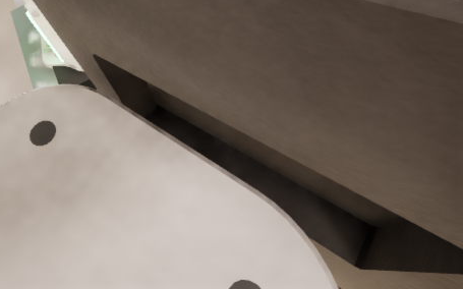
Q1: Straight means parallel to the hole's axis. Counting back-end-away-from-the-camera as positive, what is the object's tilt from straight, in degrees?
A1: -5 degrees

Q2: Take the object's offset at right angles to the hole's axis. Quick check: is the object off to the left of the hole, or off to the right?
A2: It's off to the left.

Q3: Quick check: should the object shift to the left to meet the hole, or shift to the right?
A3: It should shift to the right.

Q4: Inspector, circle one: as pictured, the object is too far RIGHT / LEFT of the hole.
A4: Left

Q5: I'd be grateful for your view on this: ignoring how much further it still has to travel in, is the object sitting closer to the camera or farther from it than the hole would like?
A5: farther

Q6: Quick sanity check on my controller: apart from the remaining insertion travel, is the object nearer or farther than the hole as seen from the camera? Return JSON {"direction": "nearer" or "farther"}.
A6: {"direction": "farther"}

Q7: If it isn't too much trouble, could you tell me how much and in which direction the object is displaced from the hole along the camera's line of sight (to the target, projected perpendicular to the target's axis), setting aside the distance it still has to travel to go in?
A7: 2 mm away from the camera
